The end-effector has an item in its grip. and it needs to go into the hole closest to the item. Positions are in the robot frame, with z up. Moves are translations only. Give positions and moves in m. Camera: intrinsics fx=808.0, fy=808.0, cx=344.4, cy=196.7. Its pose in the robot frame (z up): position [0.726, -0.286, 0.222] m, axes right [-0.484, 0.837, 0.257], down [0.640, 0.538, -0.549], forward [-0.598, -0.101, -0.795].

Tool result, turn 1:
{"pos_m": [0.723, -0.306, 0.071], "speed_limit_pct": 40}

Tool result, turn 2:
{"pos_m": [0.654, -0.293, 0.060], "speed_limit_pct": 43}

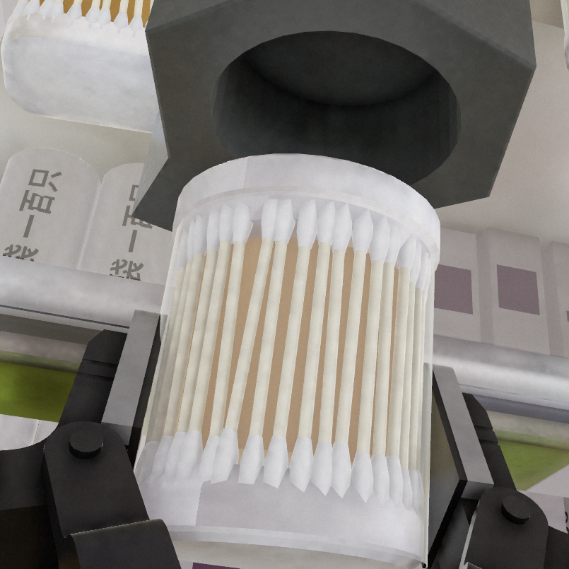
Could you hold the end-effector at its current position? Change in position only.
[0.000, 0.000, 0.000]
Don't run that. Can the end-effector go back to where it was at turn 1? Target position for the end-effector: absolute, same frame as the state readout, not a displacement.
[0.723, -0.306, 0.071]
